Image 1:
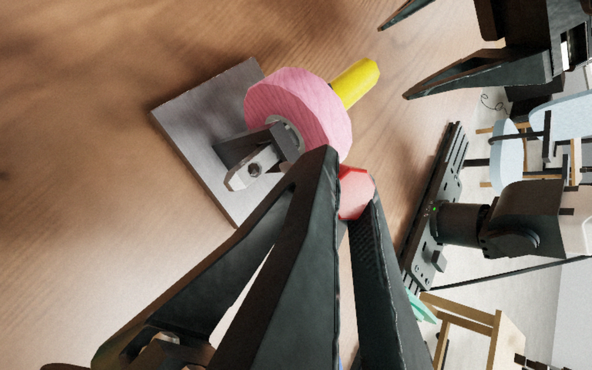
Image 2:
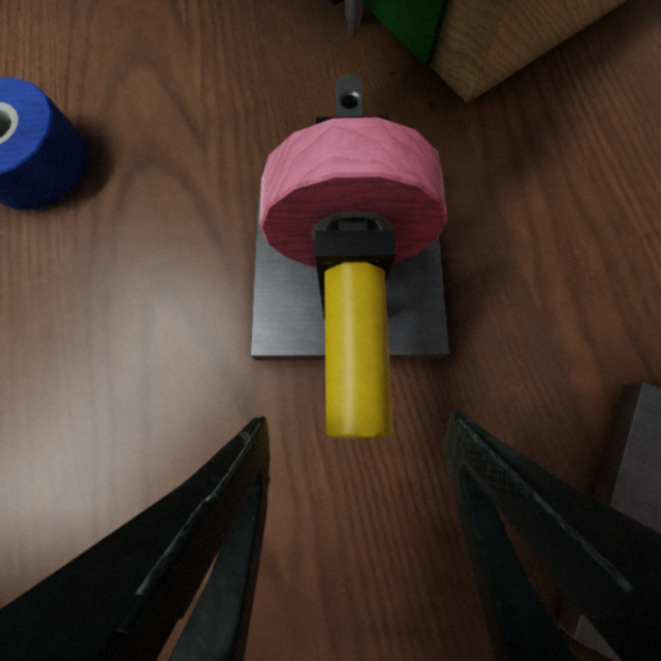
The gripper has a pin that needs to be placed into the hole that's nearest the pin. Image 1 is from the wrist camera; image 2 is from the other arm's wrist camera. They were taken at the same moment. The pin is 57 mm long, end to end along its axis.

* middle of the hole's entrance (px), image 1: (254, 169)
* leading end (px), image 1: (281, 165)
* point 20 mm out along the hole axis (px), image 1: (275, 167)
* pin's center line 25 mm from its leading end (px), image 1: (304, 175)
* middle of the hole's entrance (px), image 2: (349, 99)
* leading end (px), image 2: (353, 35)
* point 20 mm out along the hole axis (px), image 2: (351, 51)
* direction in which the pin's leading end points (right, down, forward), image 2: [0.04, 0.53, 0.85]
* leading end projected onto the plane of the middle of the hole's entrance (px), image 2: (350, 99)
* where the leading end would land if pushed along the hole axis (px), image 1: (254, 168)
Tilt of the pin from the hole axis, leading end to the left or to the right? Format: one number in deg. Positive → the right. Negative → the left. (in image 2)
+2
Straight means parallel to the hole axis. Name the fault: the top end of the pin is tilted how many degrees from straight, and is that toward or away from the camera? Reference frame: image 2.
18 degrees away from the camera
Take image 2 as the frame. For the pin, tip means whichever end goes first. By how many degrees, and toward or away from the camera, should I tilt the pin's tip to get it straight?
18 degrees, away from the camera.
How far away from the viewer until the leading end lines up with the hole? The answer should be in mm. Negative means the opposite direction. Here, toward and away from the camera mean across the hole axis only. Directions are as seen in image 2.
0
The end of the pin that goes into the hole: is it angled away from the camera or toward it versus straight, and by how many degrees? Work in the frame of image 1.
Away from the camera, 15°
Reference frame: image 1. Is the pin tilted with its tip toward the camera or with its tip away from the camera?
It's tilted 15° with its tip away from the camera.
